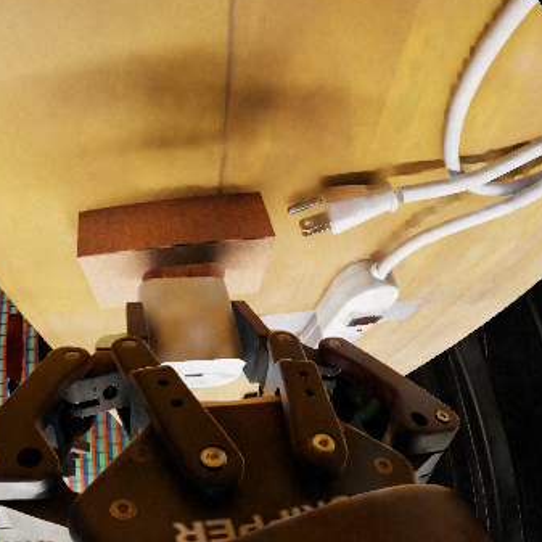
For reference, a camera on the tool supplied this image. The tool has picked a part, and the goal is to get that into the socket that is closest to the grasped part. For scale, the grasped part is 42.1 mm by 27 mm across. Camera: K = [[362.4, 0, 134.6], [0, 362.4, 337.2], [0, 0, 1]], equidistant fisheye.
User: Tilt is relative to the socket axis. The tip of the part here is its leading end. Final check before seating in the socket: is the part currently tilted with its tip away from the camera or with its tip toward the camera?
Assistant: It is tilted with its tip 7° away from the camera.
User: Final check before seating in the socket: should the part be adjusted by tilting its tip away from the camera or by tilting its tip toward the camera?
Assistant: It should be adjusted by tilting its tip 7° toward the camera.
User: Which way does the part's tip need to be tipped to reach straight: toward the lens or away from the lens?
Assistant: Toward the lens, by 7°.
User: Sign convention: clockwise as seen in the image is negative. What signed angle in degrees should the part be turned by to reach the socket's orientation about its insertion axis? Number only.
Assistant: 9
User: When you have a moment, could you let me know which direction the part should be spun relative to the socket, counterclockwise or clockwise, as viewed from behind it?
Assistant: Counterclockwise
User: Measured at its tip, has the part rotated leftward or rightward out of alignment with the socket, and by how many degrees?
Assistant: Leftward, 2°
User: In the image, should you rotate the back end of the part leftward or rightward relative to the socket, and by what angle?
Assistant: Leftward, 2°
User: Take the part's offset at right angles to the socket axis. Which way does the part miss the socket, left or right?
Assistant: left
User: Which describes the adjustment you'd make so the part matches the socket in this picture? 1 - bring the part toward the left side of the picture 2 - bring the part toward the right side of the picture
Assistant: 2
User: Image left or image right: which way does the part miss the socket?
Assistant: Image left
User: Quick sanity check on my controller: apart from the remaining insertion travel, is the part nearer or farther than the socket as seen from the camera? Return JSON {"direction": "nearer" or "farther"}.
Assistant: {"direction": "nearer"}
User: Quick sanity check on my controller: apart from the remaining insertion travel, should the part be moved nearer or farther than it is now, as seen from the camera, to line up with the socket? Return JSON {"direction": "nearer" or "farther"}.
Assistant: {"direction": "farther"}
